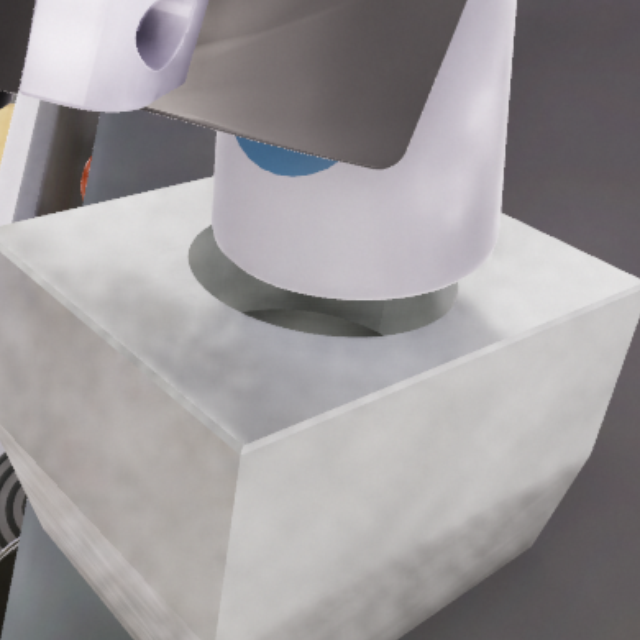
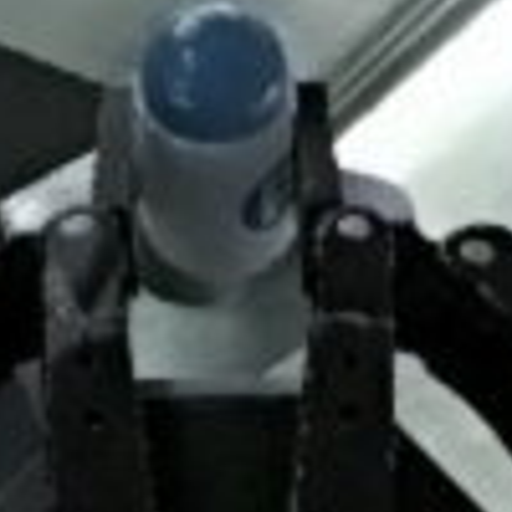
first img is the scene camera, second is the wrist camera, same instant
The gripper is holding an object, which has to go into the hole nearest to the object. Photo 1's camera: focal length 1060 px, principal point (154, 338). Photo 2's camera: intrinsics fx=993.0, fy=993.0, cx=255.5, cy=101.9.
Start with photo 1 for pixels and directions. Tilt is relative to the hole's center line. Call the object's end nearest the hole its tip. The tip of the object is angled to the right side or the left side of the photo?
It is angled to the right side.
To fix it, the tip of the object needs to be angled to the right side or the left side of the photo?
It needs to be angled to the left side.
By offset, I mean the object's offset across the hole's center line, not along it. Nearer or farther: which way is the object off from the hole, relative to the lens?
Nearer
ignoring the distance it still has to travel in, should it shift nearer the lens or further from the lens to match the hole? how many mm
further from the lens, 4.4 mm
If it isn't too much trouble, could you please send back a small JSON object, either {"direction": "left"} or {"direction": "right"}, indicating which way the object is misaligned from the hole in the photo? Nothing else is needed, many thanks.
{"direction": "right"}
